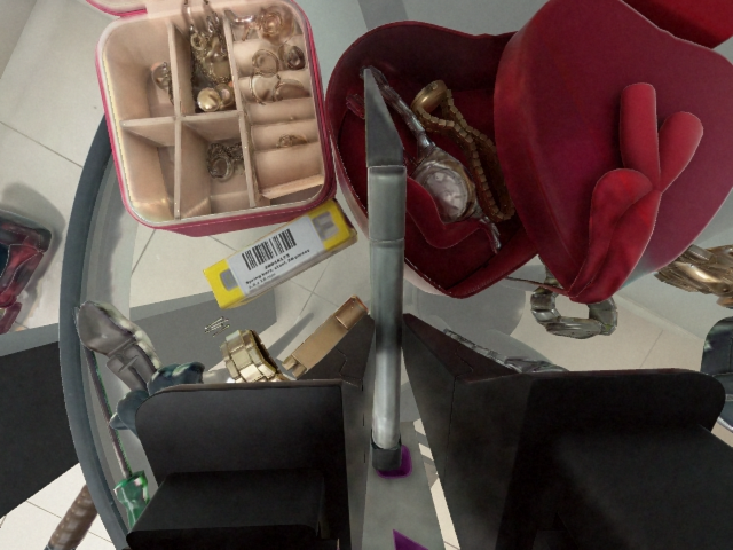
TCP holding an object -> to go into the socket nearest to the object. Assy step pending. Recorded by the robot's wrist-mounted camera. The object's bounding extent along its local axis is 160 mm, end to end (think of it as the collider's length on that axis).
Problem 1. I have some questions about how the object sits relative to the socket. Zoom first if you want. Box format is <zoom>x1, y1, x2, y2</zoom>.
<zoom>300, 350, 440, 490</zoom>
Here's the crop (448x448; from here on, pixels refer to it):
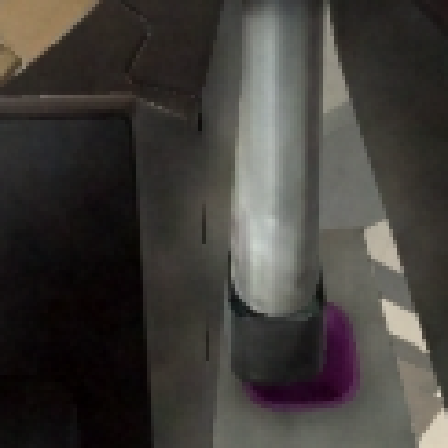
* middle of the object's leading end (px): (274, 344)
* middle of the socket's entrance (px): (298, 352)
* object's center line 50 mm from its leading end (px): (275, 82)
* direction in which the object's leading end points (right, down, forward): [0.02, 0.94, 0.33]
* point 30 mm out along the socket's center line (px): (296, 206)
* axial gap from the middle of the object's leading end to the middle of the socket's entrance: 2 mm
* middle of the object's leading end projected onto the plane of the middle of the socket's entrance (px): (274, 352)
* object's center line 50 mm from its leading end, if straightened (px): (267, 85)
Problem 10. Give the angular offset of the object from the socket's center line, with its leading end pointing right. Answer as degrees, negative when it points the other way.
-1.2
